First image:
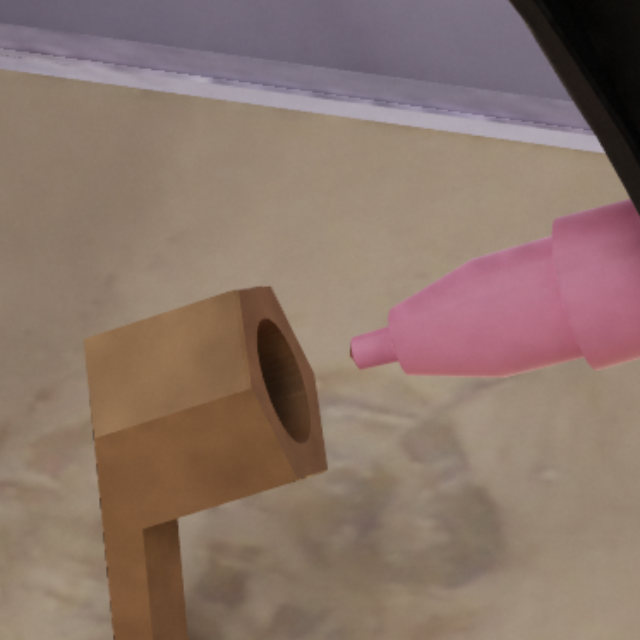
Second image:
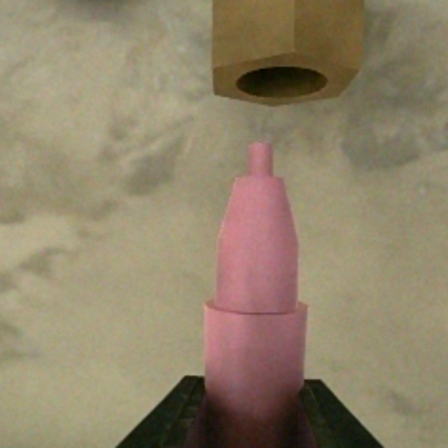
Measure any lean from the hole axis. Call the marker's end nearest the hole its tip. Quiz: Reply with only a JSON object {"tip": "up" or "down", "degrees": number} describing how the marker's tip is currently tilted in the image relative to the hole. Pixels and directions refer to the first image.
{"tip": "up", "degrees": 2.5}
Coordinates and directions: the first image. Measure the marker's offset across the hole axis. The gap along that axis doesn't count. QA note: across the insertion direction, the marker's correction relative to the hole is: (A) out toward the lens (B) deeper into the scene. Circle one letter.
B
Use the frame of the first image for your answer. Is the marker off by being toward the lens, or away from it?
Toward the lens, 4 mm.
